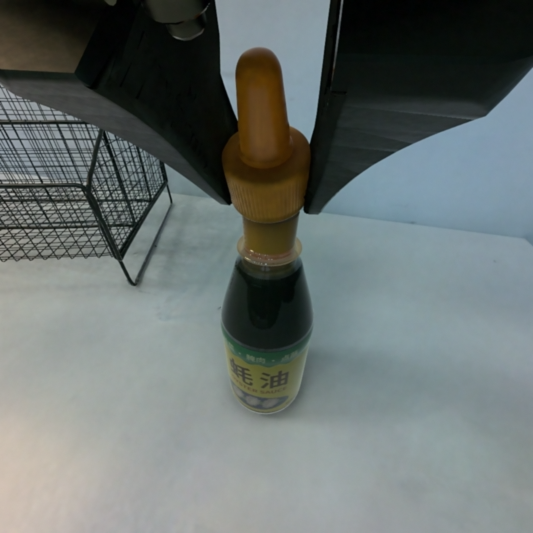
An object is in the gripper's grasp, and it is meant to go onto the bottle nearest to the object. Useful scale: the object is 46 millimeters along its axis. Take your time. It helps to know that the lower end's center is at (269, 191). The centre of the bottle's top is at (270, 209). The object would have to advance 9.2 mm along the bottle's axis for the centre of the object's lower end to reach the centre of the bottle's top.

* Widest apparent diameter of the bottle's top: 59 px
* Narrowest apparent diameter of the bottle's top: 27 px
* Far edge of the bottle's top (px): (270, 197)
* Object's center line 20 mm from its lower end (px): (265, 148)
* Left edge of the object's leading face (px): (231, 193)
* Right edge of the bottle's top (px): (300, 210)
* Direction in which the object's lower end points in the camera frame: [0.08, 0.43, 0.90]
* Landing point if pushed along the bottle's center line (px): (268, 212)
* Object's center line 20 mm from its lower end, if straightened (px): (270, 136)
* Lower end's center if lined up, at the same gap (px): (271, 188)
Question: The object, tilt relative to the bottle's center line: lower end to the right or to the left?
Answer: Right
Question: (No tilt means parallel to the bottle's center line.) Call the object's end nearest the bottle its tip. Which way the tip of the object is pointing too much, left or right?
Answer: It points too much to the right.
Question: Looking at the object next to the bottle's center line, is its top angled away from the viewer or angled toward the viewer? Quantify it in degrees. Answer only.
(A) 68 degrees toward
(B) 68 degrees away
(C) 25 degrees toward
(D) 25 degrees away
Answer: C
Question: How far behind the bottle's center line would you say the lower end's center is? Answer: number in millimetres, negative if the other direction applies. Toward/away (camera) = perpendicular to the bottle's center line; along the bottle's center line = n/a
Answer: -3.2
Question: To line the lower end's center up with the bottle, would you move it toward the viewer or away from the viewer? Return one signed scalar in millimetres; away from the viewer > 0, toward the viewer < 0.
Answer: +3.2
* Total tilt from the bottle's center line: 26 degrees
